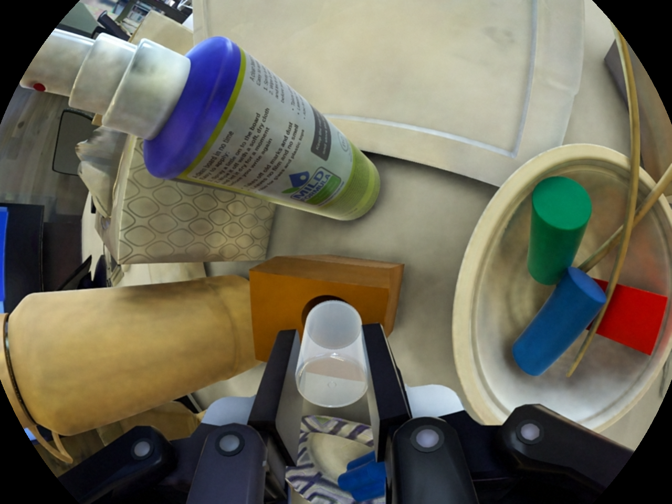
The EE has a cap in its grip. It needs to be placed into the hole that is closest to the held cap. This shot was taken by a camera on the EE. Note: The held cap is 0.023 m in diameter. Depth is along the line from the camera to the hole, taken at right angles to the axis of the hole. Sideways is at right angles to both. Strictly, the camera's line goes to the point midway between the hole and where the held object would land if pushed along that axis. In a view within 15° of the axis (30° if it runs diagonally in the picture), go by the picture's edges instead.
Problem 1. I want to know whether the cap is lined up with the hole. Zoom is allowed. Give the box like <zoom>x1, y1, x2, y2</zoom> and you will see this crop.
<zoom>250, 260, 400, 410</zoom>
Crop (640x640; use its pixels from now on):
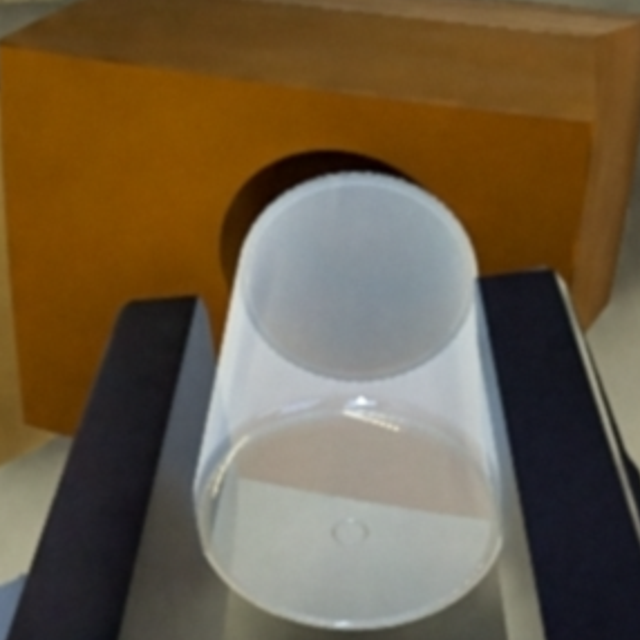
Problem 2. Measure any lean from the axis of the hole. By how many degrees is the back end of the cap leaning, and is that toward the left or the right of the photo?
10.0°, toward the right.
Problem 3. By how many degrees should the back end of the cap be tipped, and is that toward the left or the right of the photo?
10.0°, toward the left.
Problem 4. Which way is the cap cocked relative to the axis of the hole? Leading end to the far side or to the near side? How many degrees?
far side, 4.8°
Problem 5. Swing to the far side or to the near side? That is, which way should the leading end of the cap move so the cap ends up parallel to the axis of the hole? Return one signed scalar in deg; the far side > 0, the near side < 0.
-4.8
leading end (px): [357, 282]
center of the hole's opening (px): [338, 265]
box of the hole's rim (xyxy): [219, 150, 463, 370]
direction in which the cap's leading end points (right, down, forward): [0.01, -0.18, 0.98]
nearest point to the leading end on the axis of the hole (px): [333, 276]
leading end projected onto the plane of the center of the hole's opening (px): [362, 271]
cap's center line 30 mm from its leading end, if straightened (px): [271, 468]
